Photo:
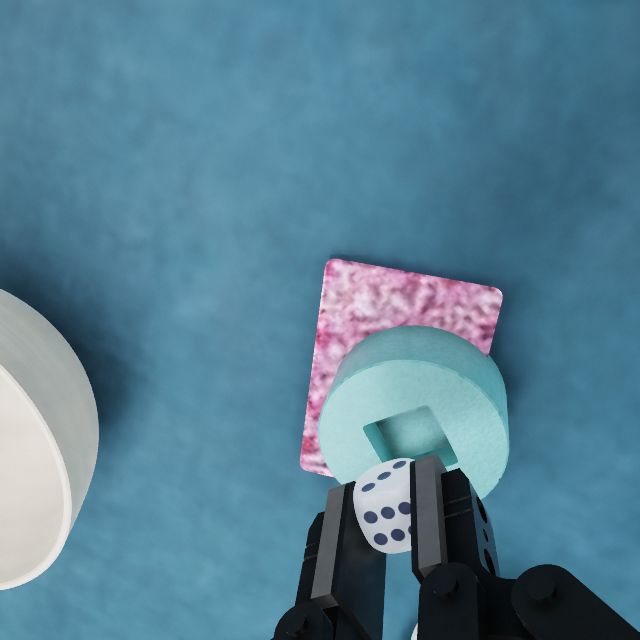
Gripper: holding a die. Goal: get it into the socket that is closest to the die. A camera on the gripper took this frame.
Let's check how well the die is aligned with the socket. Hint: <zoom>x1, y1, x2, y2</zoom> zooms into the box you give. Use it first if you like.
<zoom>290, 320, 520, 550</zoom>
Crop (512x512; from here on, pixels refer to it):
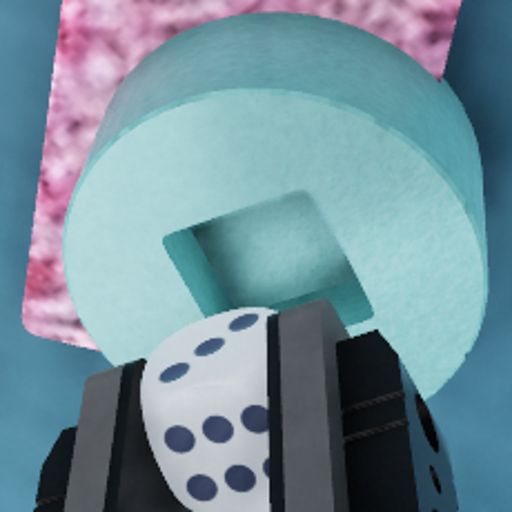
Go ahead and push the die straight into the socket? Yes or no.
No. Swing the die's back end 9° further from the camera, pivoting on its leading end. Roll it 3° anticlockwise, as seen from its back end. Then guide it straight in.
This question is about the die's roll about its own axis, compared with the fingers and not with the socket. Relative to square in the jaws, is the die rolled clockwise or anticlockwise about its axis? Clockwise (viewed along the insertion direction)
Clockwise
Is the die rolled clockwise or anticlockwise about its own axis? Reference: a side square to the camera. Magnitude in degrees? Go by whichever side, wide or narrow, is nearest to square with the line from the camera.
Anticlockwise, 31°
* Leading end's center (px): (244, 371)
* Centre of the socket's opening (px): (267, 277)
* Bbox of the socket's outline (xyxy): [157, 185, 379, 361]
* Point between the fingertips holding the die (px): (239, 431)
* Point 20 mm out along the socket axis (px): (252, 372)
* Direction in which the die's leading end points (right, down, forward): [0.20, -0.28, 0.94]
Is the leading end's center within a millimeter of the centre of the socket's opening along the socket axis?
No
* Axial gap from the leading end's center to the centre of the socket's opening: 20.2 mm
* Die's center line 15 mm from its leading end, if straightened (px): (230, 456)
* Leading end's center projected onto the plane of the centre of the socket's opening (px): (261, 275)
